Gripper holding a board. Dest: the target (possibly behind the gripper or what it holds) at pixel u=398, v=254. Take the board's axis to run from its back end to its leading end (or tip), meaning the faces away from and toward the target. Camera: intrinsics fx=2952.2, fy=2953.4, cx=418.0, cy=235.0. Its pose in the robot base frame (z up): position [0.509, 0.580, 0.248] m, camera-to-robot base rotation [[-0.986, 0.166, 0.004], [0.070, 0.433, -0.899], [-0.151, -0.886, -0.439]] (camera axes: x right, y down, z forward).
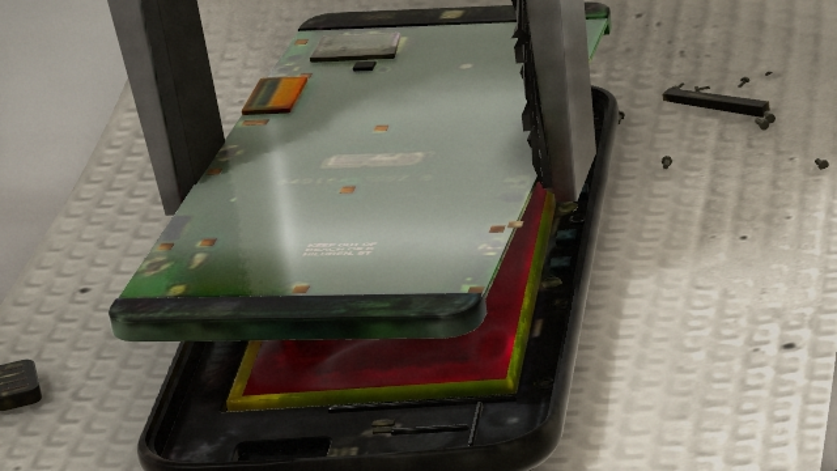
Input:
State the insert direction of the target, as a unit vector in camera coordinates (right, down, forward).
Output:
[0.15, 0.89, 0.44]

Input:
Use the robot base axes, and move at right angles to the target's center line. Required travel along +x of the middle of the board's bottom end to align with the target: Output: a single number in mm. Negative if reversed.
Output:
0.0

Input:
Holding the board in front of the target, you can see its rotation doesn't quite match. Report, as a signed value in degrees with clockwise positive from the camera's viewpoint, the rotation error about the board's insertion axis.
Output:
+5 degrees

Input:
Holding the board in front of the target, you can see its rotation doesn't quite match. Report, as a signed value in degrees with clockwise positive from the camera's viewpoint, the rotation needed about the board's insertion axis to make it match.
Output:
-5 degrees

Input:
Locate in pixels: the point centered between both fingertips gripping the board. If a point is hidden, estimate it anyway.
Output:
(379, 179)

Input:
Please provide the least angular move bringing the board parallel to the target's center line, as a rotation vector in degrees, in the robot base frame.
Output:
[-1, 1, 0]

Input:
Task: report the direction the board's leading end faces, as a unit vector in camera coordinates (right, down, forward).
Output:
[0.14, 0.89, 0.43]

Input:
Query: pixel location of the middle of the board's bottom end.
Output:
(383, 165)

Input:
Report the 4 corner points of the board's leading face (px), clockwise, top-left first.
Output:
(311, 31), (617, 18), (476, 338), (103, 343)

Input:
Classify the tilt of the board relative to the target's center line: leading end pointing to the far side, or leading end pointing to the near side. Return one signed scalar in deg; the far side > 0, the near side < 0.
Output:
-1

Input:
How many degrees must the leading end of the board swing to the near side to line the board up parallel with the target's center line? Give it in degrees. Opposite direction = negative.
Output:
-1

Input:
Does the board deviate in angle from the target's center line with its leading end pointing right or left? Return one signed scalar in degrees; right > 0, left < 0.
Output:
-1

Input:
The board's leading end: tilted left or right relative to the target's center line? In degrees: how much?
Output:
Left, 1°

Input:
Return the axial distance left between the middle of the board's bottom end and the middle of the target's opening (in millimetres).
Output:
12.1 mm

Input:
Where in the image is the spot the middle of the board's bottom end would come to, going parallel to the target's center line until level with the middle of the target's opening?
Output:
(394, 225)

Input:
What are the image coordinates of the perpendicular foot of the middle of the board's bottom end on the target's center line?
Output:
(387, 194)

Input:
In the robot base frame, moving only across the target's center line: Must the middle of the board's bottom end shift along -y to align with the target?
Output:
No

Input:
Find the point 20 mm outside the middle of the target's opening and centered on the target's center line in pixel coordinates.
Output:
(380, 154)

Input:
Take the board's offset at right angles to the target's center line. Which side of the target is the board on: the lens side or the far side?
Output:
the far side

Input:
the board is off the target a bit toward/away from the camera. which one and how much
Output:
away, 12.3 mm
